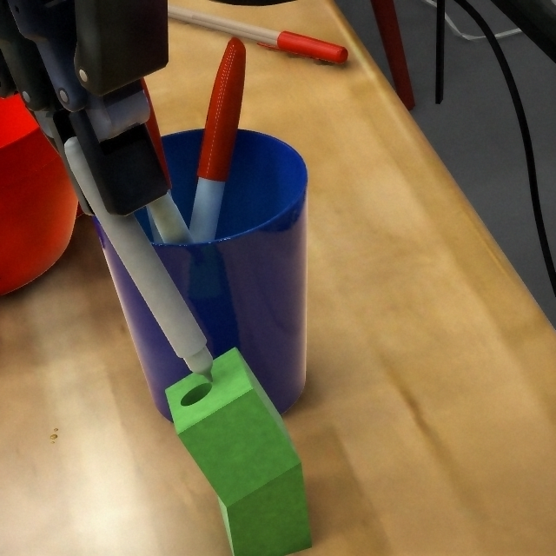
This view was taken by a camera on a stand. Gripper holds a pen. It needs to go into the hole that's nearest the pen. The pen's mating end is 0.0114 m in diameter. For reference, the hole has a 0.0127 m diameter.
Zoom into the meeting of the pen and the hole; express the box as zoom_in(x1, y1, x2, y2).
zoom_in(140, 270, 290, 420)
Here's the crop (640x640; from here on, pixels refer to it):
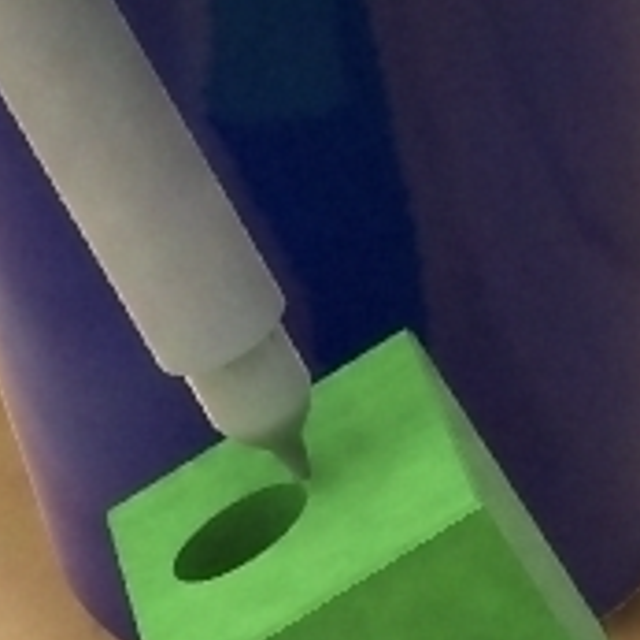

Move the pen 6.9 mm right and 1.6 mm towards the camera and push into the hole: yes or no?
No. That move goes the wrong way. Tilt the pen's rear end 3° left and 5° away from the camera, pivoting on its leading end. Move the pen 6.9 mm left and 1.6 mm towards the camera. Then slide it straight in.
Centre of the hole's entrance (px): (240, 532)
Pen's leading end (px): (306, 477)
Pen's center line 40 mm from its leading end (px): (79, 80)
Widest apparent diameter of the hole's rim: 157 px
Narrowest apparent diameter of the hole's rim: 58 px
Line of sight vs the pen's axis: 64°

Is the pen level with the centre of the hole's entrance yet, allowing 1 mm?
Yes
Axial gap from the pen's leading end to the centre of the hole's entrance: 0.2 mm
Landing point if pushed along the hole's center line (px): (307, 478)
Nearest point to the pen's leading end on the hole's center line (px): (239, 530)
